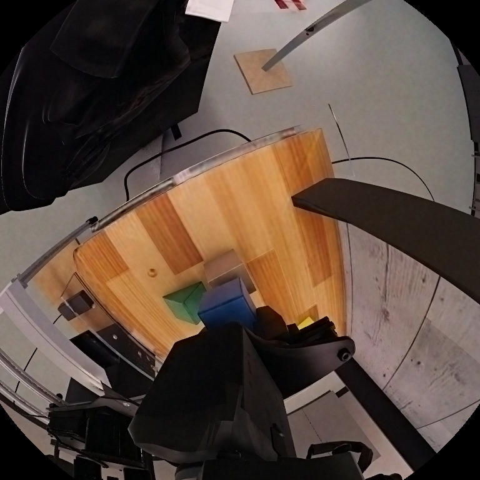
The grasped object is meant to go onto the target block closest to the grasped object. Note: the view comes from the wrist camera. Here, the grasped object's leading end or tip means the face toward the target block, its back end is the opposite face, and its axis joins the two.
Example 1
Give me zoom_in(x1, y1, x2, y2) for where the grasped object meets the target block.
zoom_in(160, 250, 320, 410)
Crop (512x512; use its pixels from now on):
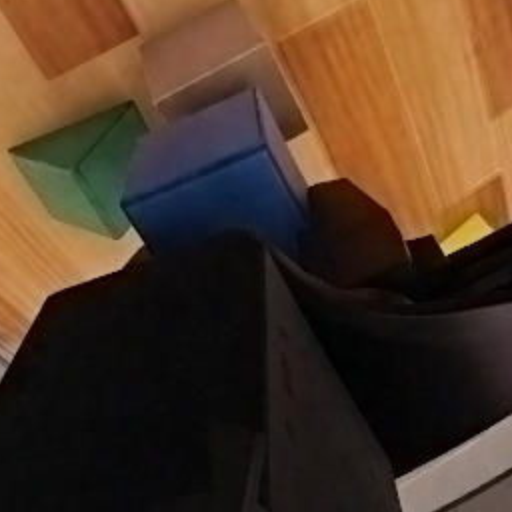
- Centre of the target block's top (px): (236, 118)
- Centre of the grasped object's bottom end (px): (255, 219)
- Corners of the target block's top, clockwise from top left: (150, 103), (267, 40), (312, 130), (208, 187)
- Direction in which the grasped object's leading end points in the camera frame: [-0.05, -0.17, 0.98]
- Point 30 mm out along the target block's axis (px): (275, 199)
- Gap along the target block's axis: 18 mm
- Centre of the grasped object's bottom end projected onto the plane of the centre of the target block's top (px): (234, 171)
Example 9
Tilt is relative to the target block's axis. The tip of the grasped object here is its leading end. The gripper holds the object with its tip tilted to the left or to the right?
The tip is tilted to the right.
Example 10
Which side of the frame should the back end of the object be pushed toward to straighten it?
Right
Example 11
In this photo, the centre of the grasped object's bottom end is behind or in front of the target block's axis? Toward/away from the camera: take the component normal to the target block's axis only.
Behind
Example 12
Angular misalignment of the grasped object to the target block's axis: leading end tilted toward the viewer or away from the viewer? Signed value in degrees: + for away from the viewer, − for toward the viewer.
+15
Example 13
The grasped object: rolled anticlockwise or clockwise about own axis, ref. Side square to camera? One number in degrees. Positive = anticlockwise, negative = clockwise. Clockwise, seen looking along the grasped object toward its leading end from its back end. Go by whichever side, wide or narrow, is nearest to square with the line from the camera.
+20
